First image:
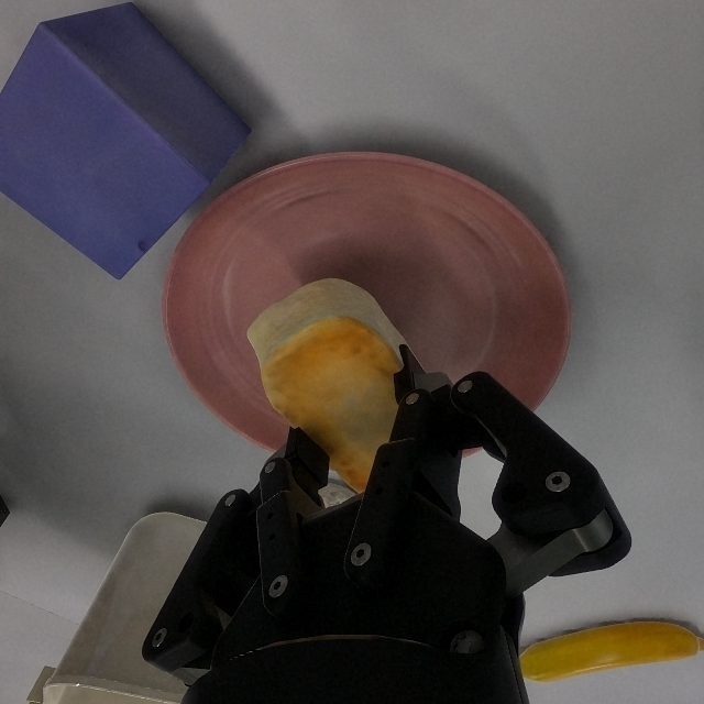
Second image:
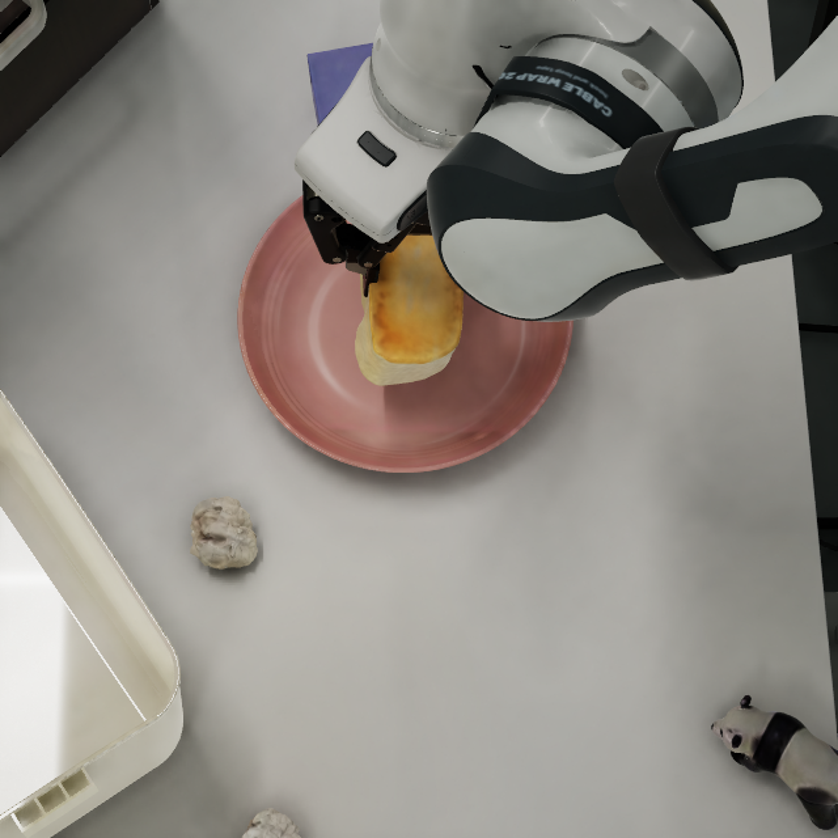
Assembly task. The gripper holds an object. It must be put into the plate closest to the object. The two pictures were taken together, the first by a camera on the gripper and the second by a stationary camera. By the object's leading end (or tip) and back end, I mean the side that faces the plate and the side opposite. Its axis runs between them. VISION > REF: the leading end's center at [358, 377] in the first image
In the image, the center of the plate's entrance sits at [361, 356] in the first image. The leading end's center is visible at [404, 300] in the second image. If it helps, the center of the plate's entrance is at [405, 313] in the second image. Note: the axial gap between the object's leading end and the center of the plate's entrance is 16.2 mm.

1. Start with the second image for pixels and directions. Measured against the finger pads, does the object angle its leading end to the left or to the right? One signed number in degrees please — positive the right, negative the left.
-2
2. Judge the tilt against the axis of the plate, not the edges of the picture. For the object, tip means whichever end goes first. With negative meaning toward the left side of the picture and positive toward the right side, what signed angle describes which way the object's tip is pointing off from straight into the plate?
-10°
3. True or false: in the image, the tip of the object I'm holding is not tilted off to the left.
False
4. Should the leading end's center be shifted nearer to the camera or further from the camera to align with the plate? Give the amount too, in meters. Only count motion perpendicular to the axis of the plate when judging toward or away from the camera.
0.001 m nearer
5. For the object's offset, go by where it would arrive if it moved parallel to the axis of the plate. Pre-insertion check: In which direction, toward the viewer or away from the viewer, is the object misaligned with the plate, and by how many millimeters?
Away from the viewer, 1 mm
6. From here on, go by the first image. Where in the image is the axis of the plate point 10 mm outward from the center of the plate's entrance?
[360, 369]
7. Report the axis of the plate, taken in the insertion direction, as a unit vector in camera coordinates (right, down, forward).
[0.07, -0.65, 0.76]
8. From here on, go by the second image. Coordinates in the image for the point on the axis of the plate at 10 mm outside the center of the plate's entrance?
[404, 306]
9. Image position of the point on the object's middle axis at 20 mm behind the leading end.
[409, 287]
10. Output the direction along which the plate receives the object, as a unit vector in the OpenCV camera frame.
[0.03, 0.34, 0.94]
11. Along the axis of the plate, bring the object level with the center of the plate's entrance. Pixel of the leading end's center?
[405, 311]
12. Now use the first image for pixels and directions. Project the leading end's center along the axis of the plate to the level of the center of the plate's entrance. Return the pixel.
[360, 354]
